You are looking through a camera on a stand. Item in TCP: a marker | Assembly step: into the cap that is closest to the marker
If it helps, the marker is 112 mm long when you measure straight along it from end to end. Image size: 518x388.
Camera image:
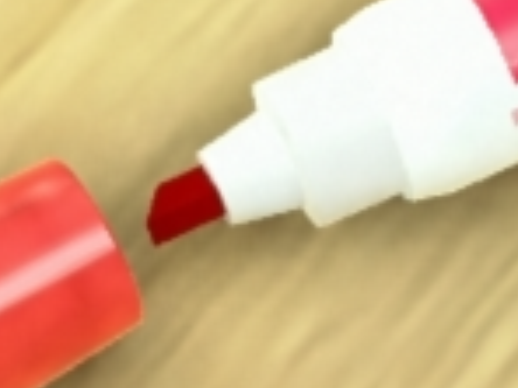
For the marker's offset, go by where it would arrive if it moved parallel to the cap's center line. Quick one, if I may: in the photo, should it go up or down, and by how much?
Up, 1 mm

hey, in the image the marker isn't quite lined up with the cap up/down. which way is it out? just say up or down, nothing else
down

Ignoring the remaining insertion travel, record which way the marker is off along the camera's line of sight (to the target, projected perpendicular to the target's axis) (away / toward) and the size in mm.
Toward, 3 mm

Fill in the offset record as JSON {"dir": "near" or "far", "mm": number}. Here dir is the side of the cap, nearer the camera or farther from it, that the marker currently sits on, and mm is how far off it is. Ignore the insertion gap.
{"dir": "near", "mm": 3}

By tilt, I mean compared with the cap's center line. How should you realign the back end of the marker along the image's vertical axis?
Tilt it up

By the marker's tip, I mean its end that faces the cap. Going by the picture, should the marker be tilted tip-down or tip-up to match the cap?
tip-down
